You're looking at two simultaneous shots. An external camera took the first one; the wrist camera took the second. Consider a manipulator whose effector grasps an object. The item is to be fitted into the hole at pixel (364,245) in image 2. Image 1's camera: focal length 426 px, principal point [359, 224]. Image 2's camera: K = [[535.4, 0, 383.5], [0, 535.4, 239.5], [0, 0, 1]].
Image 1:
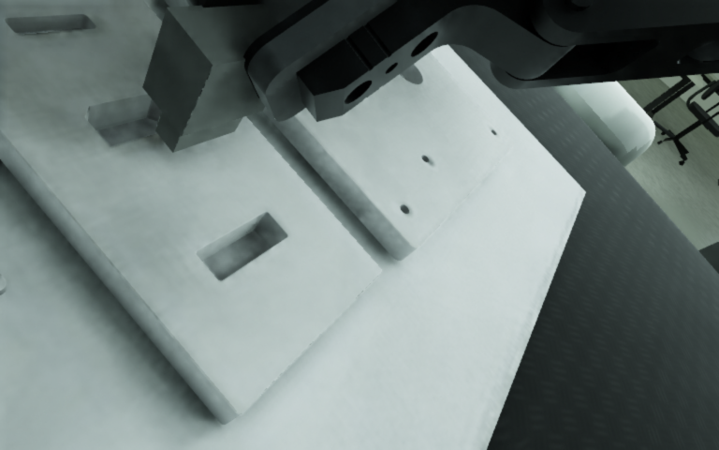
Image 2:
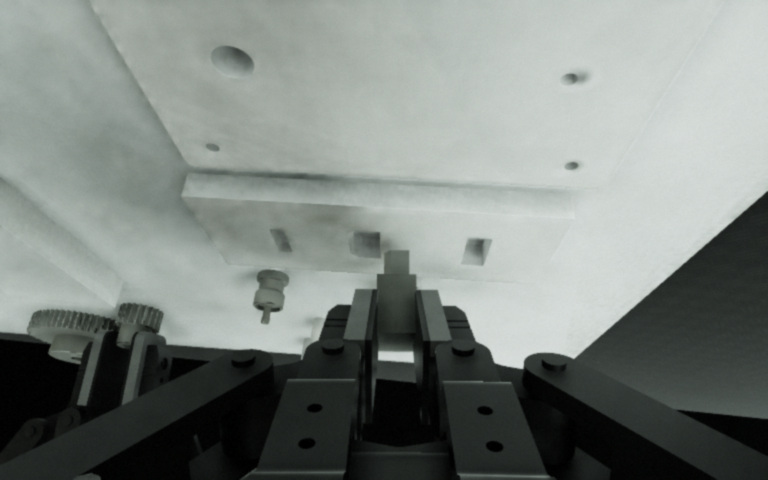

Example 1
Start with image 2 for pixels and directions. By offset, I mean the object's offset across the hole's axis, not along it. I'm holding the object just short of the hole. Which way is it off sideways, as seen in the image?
Right.
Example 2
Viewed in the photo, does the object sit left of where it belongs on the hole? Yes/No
No
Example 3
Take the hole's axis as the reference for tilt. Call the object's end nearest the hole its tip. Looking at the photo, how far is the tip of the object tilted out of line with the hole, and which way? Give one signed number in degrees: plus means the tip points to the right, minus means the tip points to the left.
-4°
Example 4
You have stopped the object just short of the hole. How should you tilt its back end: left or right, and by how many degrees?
Left, 4°
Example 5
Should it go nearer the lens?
No
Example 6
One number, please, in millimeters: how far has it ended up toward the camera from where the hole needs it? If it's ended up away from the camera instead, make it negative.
+5 mm
